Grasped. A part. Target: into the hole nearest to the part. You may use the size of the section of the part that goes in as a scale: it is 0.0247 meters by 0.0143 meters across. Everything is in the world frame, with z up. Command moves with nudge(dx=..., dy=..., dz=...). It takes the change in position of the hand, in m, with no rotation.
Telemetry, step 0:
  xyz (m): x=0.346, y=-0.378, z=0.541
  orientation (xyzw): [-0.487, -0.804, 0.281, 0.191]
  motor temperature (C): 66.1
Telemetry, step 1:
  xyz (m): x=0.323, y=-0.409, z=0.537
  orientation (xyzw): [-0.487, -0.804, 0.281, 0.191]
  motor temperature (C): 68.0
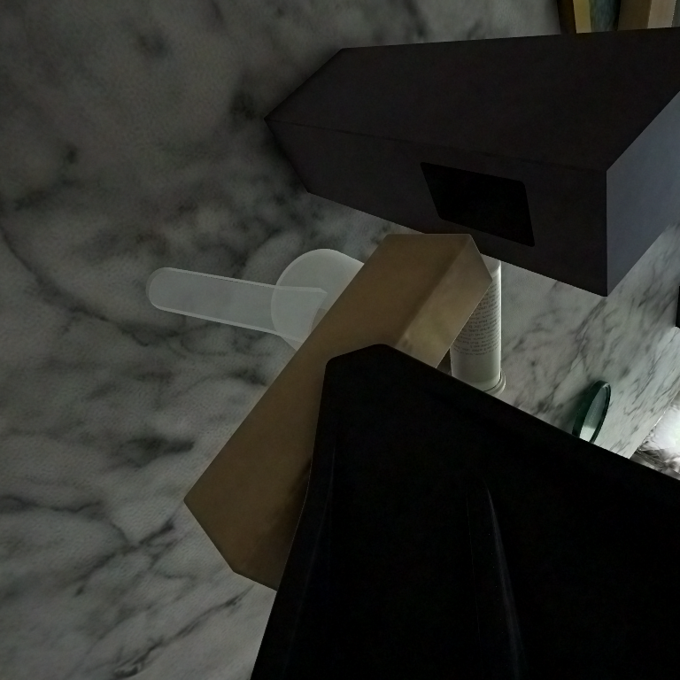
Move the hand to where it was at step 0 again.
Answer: nudge(dx=0.023, dy=0.031, dz=0.004)
